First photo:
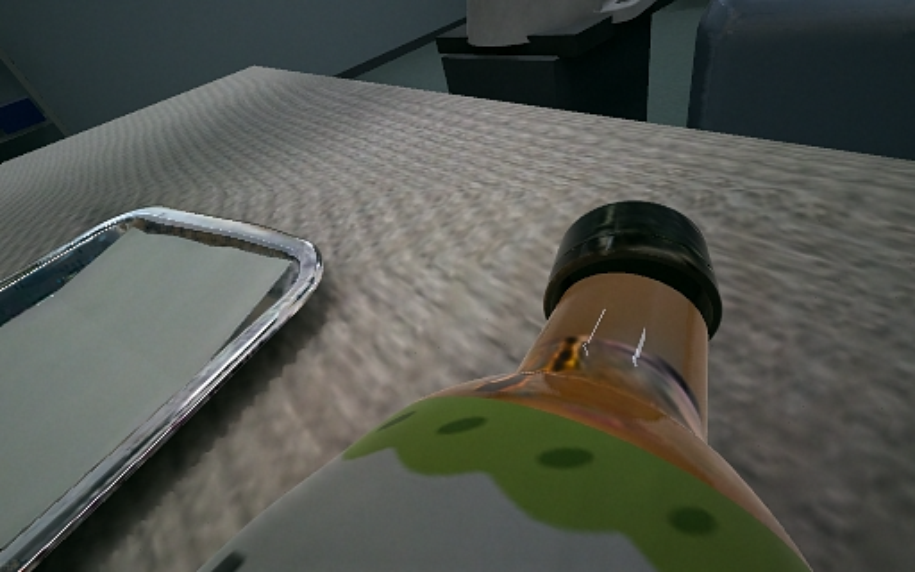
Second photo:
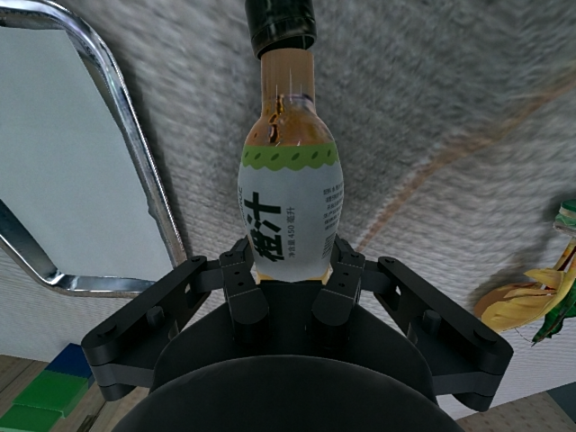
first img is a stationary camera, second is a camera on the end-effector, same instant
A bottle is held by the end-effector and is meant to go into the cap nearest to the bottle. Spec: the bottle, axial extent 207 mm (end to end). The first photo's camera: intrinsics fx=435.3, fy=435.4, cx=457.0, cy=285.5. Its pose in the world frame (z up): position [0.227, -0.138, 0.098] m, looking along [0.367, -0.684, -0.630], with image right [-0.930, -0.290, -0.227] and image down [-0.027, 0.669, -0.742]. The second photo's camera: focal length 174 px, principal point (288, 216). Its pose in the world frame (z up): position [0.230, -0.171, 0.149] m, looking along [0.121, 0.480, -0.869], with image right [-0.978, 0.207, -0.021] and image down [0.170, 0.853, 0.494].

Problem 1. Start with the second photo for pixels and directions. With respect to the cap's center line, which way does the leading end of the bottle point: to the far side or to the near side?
far side

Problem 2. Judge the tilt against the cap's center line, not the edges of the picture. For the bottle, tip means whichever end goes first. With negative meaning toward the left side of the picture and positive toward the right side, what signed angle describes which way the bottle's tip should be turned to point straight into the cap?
-10°

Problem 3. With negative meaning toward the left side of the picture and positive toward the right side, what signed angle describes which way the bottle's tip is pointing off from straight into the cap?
+10°

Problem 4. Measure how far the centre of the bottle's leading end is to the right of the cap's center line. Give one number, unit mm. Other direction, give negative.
0.2

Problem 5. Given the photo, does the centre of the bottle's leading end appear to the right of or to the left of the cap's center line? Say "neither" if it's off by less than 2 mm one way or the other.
neither

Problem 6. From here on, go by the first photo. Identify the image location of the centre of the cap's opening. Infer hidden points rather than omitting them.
(626, 316)

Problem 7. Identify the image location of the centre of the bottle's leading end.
(627, 328)

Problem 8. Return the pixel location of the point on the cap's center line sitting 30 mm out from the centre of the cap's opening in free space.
(621, 467)

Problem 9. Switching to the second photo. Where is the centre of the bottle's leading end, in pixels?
(287, 58)

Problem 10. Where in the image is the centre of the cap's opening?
(285, 49)

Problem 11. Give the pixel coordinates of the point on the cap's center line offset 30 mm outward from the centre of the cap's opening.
(296, 118)

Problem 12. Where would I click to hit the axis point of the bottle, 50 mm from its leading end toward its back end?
(289, 161)

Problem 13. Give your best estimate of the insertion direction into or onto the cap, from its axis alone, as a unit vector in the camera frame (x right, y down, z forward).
[-0.21, -0.85, -0.48]

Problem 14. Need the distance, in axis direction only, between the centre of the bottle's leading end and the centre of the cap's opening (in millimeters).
3.3 mm

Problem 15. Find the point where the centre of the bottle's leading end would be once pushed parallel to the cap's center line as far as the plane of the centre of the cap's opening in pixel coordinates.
(285, 49)

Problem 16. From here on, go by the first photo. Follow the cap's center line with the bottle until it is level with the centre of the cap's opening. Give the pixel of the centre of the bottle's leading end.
(627, 315)

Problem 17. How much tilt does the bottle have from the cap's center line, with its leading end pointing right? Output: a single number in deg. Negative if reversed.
10

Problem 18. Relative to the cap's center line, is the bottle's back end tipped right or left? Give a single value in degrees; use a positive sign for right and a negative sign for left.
-10
